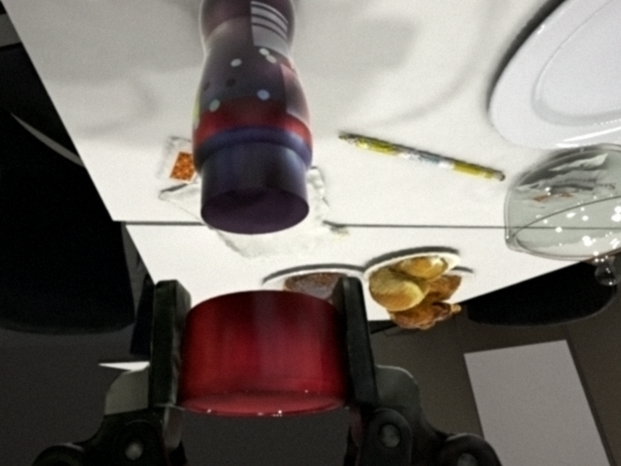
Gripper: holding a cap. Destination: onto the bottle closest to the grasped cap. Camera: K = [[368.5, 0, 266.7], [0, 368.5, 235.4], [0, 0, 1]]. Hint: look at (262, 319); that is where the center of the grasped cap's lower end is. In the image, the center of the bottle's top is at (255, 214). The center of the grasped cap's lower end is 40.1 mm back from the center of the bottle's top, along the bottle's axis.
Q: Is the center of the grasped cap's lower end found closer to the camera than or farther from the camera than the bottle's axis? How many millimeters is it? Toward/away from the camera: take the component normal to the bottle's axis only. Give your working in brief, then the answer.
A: Leading end at (262, 319), bottle at (255, 214)
Gap along the axis ≈ 40.1 mm
Pushed straight on, it lands at (256, 214)
Its miss has a component of 0.5 px closer to the camera
Scale that way ≈ 1.11 px/mm
Offset = 0.5 / 1.11 = 0.5 mm
So: closer, 0.5 mm
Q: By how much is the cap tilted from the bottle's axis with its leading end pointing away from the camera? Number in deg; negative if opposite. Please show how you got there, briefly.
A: If it were straight, the cap would be seen about 81° from end-on
It's seen about 70° from end-on
Its tail end leans 81 - 70 = 11° closer to the camera, so its leading end points farther from the camera
So: 11
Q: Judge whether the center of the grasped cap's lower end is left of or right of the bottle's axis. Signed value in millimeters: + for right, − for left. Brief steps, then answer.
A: Leading end at (262, 319), bottle at (255, 214)
Gap along the axis ≈ 40.1 mm
Pushed straight on, it lands at (256, 214)
Its miss has a component of 1.2 px right
Scale that way ≈ 2.6 px/mm
Offset = 1.2 / 2.6 = 0.5 mm
So: 0.5
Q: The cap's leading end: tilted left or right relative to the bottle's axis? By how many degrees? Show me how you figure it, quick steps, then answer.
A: Leading end at (262, 319)
20 mm back along its center line: (262, 381)
If it were straight, that would be at (265, 382)
The difference has a component of 3.2 px left
At about 3.13 px/mm, that's 3.2 / 3.13 = 1.0 mm
Its tail end leans asin(1.0 / 20) = 3° that way, so its leading end points right
So: right, 3°
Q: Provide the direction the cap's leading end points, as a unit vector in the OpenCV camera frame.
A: [-0.01, -0.84, 0.54]
